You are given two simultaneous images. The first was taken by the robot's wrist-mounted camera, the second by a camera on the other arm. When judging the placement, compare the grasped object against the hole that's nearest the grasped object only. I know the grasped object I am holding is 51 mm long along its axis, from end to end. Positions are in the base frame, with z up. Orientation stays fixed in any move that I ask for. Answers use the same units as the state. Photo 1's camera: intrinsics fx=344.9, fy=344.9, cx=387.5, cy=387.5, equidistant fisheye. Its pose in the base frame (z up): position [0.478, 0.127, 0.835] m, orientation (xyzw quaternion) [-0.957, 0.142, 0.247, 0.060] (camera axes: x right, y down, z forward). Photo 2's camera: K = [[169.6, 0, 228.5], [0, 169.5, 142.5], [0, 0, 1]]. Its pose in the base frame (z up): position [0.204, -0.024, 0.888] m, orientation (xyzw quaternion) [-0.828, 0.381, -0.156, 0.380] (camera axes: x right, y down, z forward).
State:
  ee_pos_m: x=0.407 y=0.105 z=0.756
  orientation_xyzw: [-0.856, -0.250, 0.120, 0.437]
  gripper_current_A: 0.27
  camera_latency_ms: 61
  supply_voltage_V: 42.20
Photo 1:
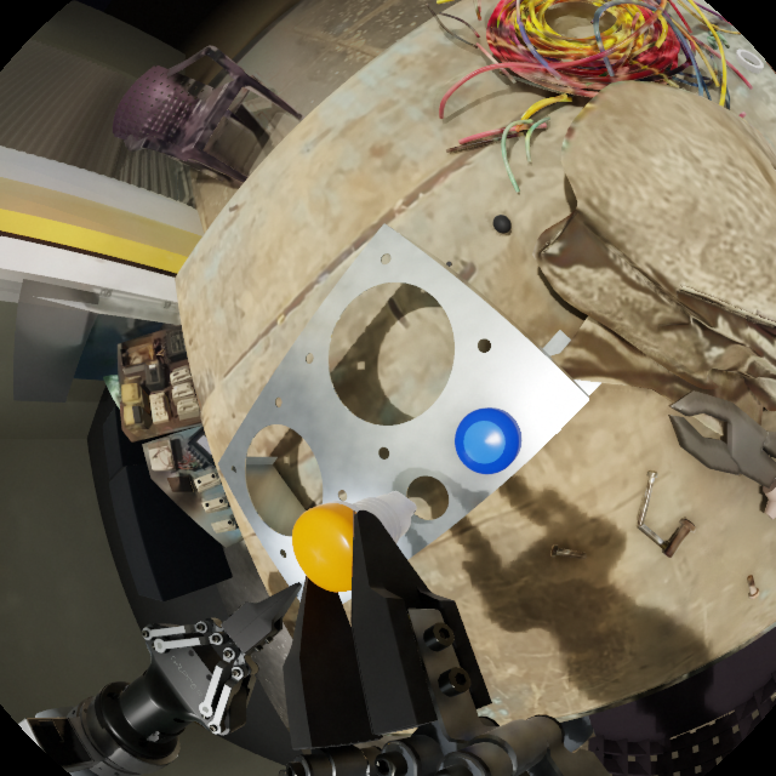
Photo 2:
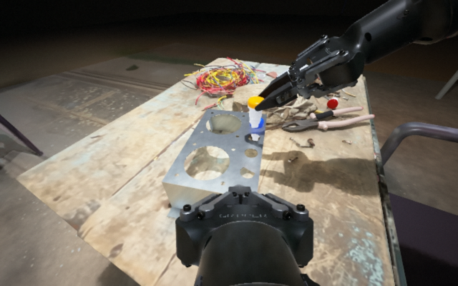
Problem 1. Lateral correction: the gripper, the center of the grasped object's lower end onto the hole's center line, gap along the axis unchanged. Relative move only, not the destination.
x=0.000 y=-0.001 z=0.000
